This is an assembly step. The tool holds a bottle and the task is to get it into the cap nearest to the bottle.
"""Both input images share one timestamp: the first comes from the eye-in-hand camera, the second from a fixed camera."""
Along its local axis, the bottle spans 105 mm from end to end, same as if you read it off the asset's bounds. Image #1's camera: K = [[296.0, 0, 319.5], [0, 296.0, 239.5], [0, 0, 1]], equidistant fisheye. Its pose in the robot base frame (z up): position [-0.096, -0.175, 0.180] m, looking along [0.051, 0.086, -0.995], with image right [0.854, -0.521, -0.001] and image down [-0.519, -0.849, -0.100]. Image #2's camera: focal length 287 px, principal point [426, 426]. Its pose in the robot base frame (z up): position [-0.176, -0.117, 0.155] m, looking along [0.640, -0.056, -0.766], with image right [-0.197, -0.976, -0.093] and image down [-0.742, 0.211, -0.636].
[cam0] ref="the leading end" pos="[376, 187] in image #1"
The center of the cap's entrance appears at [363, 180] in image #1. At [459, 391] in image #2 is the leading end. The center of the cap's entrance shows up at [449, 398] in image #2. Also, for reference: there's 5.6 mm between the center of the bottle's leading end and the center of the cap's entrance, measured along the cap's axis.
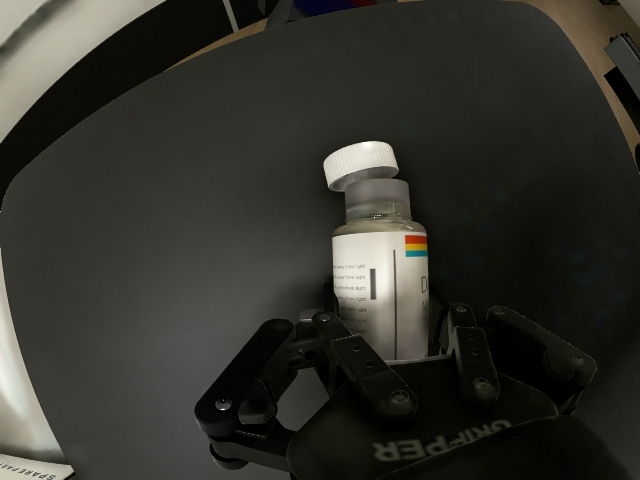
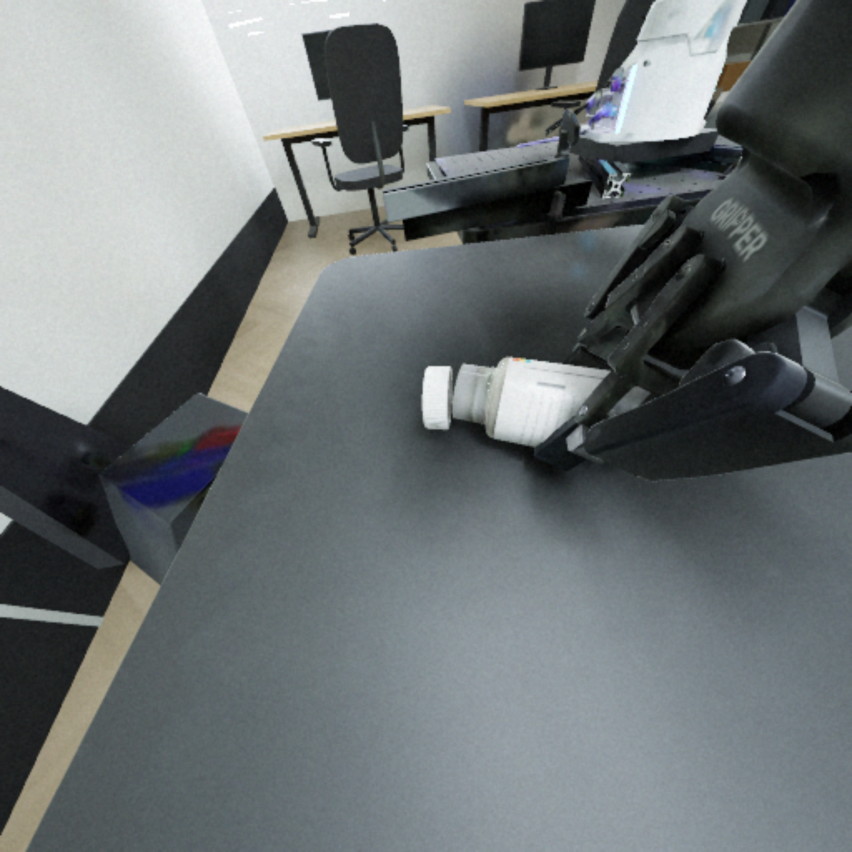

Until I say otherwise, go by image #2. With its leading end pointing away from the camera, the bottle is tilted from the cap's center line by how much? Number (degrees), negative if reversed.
7
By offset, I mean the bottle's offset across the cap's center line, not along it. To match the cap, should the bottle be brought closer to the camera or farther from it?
Closer
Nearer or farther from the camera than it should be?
farther
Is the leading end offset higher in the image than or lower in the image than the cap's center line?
higher
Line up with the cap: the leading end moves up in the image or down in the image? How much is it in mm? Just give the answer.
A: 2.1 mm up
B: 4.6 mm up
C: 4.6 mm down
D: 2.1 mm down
C
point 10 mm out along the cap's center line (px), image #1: [368, 197]
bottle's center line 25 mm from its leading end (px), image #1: [379, 232]
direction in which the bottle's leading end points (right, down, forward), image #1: [-0.03, -1.00, 0.08]
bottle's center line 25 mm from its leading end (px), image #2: [498, 398]
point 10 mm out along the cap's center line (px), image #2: [465, 398]
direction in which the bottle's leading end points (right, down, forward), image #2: [-0.95, -0.20, 0.25]
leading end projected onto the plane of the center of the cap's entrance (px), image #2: [450, 391]
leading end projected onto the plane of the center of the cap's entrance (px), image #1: [373, 177]
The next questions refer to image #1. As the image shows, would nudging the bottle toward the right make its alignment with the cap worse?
Yes
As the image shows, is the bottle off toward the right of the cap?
Yes
